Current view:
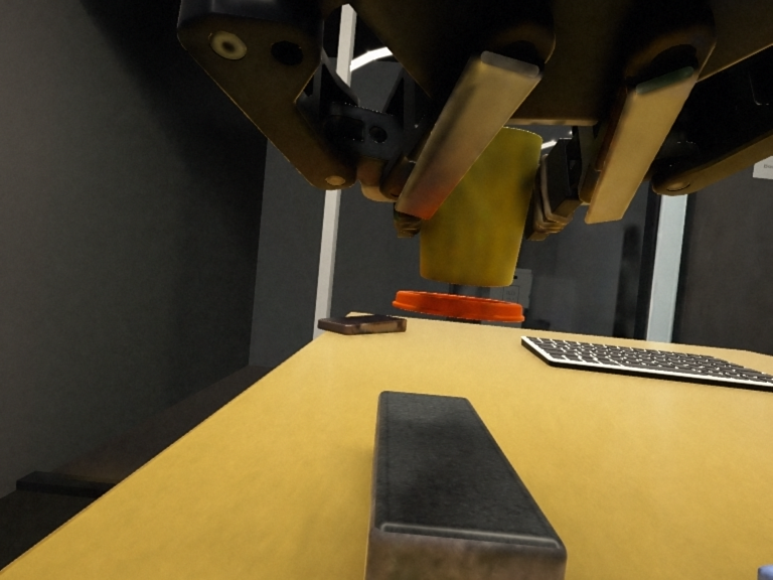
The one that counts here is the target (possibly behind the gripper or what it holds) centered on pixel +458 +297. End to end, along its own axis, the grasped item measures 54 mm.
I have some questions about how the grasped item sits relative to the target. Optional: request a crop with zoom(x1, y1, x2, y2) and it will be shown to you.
zoom(330, 160, 590, 420)
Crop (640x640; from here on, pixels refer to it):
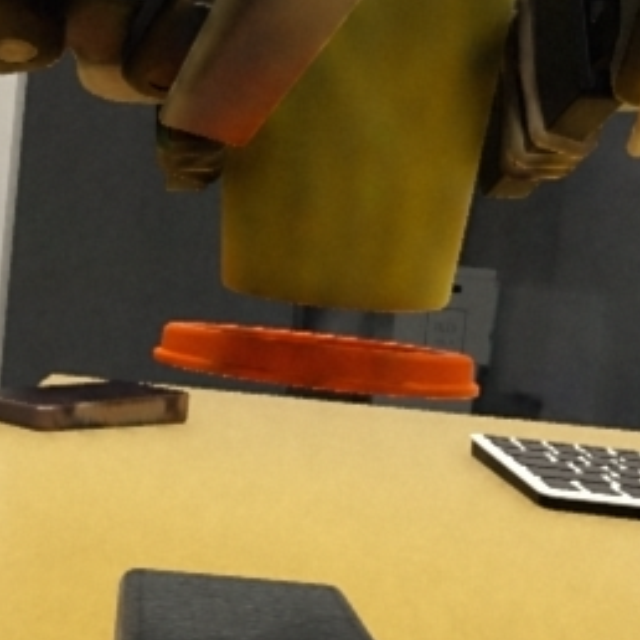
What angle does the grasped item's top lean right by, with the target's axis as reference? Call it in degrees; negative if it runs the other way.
0
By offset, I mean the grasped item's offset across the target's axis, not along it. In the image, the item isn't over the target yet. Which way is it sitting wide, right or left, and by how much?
Right, 2 mm
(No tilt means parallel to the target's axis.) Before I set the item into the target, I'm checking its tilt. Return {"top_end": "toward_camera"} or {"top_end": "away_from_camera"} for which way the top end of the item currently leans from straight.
{"top_end": "toward_camera"}
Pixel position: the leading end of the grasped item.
(332, 294)
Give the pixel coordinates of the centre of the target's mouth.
(315, 339)
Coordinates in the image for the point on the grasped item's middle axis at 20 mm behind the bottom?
(345, 170)
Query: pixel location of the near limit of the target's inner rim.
(314, 344)
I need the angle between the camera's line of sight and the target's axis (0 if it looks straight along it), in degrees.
88
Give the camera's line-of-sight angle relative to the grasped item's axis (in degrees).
84
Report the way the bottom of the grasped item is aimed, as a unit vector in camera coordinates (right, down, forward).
[-0.08, 0.99, 0.15]
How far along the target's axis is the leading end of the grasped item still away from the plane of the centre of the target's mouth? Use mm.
8 mm
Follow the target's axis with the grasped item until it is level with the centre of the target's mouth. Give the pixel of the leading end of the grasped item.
(327, 340)
